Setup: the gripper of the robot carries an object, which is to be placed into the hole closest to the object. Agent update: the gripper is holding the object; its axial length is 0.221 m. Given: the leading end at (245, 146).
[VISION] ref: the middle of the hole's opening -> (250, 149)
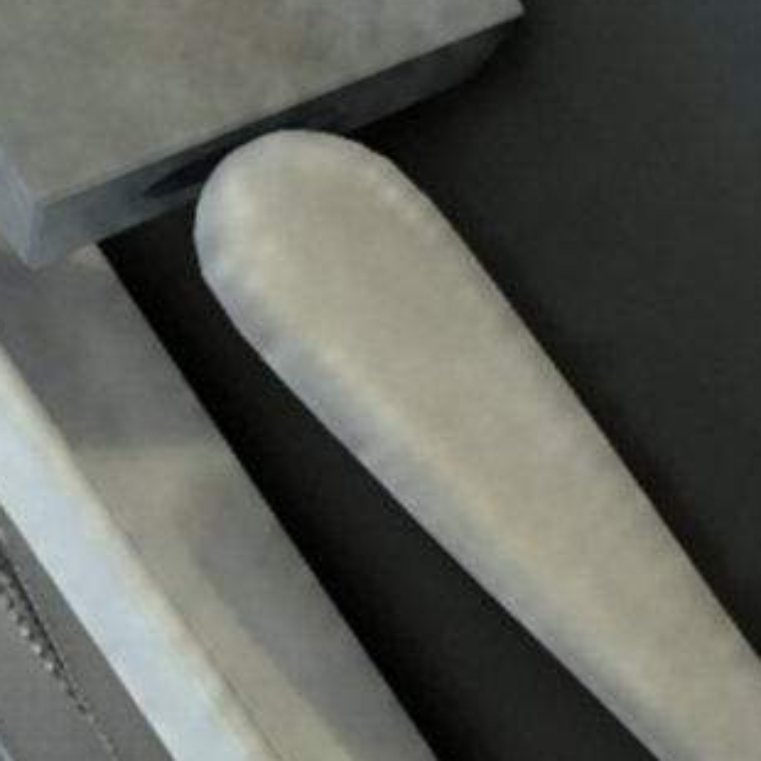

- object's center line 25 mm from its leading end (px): (439, 378)
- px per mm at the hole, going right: 11.1
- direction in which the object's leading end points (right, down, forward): [-0.64, -0.76, 0.02]
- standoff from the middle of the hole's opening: 2.3 mm
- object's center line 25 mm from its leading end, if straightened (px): (414, 398)
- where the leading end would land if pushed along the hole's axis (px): (229, 123)

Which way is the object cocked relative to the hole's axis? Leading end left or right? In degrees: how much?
6° left

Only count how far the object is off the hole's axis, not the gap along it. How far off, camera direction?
8.8 mm too close to the camera.

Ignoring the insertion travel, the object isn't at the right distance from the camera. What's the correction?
Move it farther from the camera.
